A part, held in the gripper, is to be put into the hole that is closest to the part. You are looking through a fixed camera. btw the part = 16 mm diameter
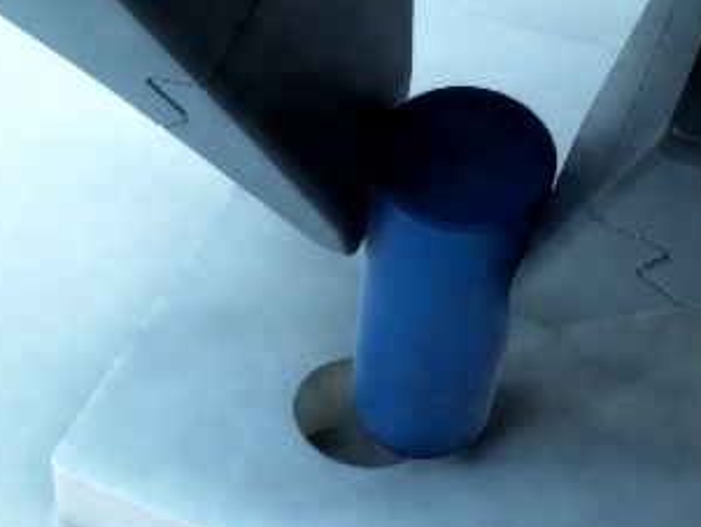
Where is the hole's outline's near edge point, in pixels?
(353, 465)
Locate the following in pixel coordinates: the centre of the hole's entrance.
(364, 410)
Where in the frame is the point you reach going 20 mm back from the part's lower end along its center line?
(435, 315)
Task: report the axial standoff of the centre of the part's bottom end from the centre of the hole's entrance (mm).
3.5
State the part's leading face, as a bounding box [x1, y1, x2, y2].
[351, 339, 489, 461]
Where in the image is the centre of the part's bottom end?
(420, 398)
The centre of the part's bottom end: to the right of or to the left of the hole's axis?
right
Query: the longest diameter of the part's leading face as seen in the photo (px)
140
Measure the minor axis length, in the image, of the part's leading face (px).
121
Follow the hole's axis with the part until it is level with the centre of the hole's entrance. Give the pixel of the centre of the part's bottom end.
(416, 417)
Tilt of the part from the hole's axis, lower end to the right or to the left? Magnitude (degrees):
1 degree right
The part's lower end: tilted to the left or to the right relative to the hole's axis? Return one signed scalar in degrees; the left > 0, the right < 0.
-1
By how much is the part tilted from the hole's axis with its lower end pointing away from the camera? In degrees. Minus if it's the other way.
13
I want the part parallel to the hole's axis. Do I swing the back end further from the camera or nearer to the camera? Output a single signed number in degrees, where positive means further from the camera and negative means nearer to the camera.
13
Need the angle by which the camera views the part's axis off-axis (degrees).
27
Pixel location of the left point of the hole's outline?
(295, 397)
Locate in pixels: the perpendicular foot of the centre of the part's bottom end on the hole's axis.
(367, 391)
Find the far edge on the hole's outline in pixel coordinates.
(375, 358)
